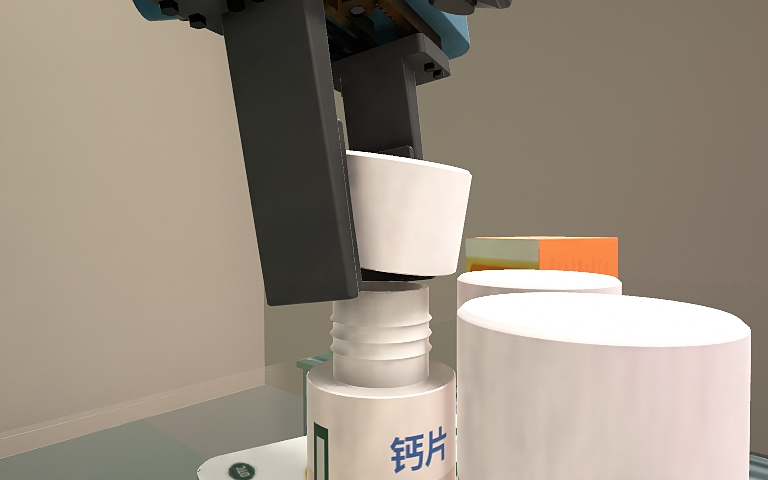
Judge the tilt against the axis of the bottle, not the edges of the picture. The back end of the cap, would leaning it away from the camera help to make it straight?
Yes
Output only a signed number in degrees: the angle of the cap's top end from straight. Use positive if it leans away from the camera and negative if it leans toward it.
-5
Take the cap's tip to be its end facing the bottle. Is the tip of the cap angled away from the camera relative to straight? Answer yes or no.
yes
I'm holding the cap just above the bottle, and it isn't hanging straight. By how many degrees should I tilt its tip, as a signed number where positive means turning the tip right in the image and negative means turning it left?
9°
